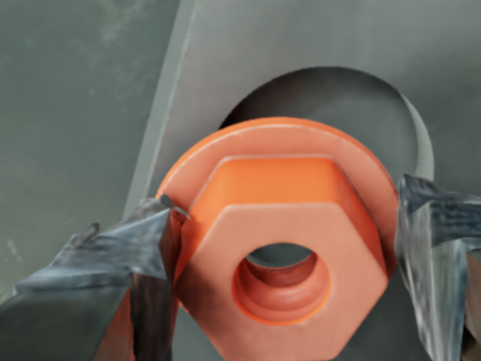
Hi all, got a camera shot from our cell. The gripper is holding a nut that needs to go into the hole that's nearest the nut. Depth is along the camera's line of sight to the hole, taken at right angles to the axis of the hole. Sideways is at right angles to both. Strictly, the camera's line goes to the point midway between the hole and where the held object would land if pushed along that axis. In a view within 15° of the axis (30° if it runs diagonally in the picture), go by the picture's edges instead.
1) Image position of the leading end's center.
[276, 227]
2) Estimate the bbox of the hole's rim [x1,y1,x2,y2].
[202, 66, 433, 288]
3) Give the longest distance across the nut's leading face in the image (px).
251 px
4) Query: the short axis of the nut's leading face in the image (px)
214 px
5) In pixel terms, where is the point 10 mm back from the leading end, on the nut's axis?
[280, 269]
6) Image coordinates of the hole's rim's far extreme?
[368, 272]
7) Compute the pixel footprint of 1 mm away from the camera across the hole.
5.7
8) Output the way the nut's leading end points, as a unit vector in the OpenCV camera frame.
[-0.06, -0.41, 0.91]
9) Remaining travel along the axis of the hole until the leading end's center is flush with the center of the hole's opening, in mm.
22.3 mm
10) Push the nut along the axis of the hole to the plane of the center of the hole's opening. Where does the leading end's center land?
[249, 168]
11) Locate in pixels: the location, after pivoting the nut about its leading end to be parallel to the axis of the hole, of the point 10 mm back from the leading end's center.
[291, 259]
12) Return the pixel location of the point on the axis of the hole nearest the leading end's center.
[356, 239]
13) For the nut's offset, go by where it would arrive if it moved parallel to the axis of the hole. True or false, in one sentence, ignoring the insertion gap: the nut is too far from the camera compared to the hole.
False, it is not too far from the camera.
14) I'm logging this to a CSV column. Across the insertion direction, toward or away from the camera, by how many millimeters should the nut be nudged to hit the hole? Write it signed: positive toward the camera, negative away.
-7.5
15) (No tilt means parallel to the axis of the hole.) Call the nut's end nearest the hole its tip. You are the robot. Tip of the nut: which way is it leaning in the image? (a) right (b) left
a
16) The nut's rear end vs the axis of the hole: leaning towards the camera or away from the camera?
Away
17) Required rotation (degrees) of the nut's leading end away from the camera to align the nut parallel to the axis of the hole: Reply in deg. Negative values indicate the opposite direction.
4
